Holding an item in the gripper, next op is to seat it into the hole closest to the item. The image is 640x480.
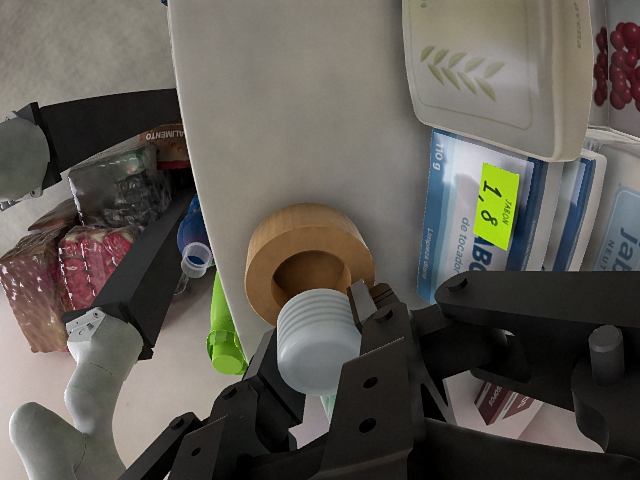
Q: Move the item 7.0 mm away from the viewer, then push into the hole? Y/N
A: No. That move goes the wrong way. Swing the item's back end 7° away from the viewer, pivoting on its leading end. Move the item 7.0 mm toward the viewer. Then push it straight in.

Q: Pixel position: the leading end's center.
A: x=319, y=324

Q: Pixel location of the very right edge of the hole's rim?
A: x=351, y=278

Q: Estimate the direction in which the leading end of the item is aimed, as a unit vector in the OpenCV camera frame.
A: [-0.10, -0.36, 0.93]

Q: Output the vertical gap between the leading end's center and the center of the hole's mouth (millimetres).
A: 14.6 mm
